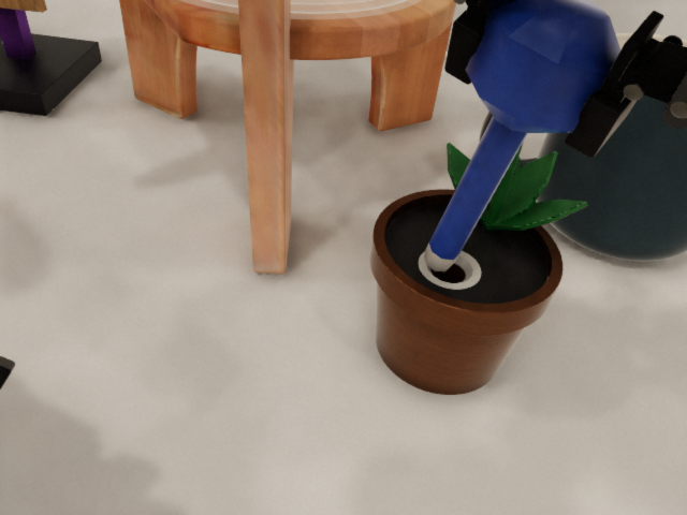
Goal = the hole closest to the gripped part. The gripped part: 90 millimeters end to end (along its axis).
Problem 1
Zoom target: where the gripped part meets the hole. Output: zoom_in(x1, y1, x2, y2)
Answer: zoom_in(370, 170, 510, 310)
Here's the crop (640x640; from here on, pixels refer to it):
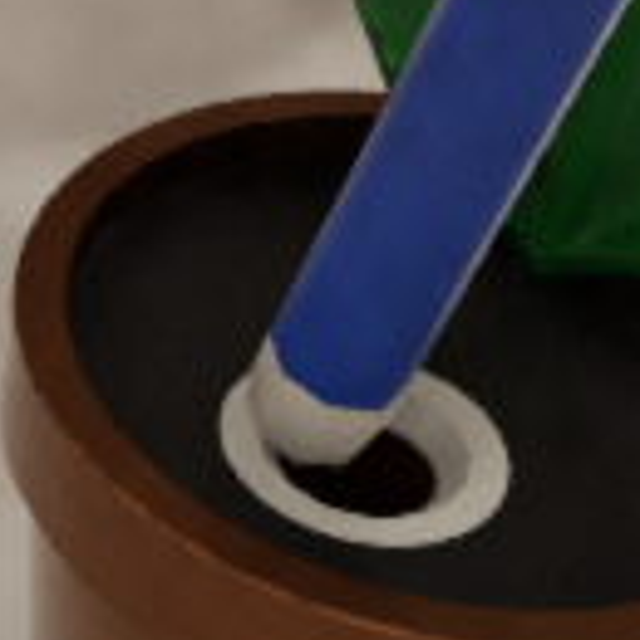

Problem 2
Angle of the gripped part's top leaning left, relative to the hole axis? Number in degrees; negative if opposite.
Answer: -10

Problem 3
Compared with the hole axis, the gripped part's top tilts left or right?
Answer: right

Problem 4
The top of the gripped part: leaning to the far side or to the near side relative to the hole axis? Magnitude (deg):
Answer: near side, 1 degree

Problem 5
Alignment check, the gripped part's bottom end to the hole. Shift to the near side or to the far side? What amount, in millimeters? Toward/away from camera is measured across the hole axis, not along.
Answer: far side, 3.1 mm

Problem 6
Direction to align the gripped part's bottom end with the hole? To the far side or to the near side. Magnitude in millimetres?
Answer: far side, 3.1 mm

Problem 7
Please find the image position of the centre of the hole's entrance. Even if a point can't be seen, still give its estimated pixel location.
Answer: (364, 444)

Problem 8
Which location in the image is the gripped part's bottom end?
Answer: (304, 424)

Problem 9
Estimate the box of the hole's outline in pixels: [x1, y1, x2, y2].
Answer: [264, 379, 463, 512]

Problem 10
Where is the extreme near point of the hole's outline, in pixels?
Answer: (347, 508)

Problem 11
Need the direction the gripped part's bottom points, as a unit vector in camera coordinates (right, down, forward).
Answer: [-0.25, 0.68, 0.69]

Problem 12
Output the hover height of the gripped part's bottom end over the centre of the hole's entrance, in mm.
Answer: 3.0 mm

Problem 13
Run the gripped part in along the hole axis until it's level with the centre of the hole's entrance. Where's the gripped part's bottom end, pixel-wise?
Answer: (296, 453)
